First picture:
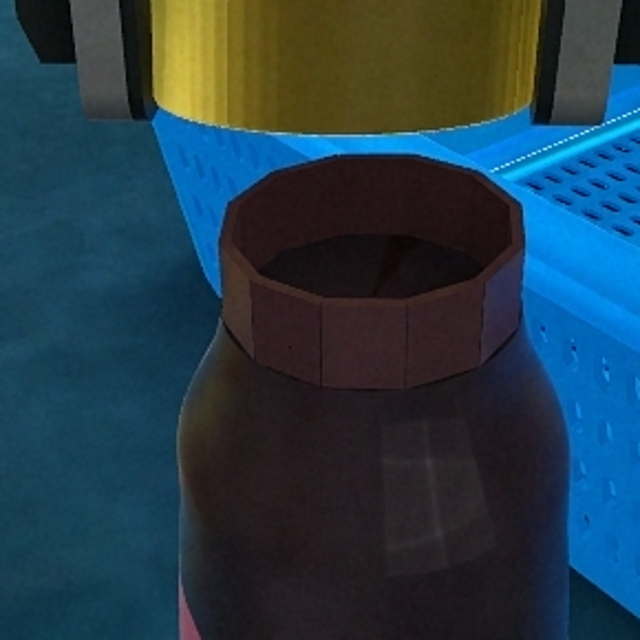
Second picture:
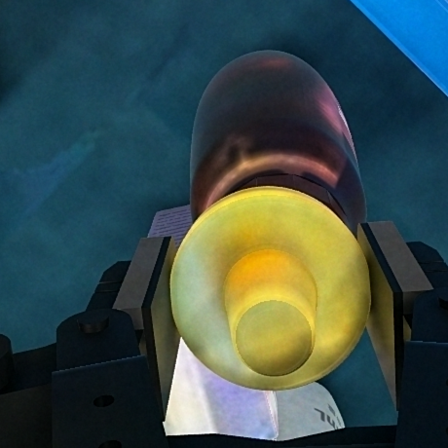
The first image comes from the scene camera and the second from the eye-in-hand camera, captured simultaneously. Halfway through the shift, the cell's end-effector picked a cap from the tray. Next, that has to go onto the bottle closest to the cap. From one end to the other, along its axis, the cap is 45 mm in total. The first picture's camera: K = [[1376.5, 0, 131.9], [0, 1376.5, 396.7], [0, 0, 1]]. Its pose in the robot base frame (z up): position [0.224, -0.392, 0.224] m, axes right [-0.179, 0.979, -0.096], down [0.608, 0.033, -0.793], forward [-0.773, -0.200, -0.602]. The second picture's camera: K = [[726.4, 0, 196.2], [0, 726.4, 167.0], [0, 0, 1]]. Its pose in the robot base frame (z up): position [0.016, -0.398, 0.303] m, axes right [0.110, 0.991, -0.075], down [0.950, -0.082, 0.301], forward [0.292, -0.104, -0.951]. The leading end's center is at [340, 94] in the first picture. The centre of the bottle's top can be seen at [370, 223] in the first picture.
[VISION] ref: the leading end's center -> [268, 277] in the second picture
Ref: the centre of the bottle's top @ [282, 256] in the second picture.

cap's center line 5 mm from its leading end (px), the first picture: [341, 46]
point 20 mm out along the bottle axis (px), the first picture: [372, 55]
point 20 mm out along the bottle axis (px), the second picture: [285, 295]
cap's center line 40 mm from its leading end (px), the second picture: [272, 329]
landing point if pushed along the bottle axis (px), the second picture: [266, 250]
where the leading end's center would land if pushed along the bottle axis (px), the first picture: [340, 214]
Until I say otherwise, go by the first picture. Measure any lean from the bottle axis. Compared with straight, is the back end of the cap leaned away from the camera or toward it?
Away from the camera
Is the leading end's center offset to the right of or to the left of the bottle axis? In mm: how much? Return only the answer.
left, 3 mm
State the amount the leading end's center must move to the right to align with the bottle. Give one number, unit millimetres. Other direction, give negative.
+3
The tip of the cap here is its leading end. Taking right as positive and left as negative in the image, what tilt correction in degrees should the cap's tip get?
2°
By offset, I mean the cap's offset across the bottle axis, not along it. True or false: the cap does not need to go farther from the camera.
True
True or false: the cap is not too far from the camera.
False
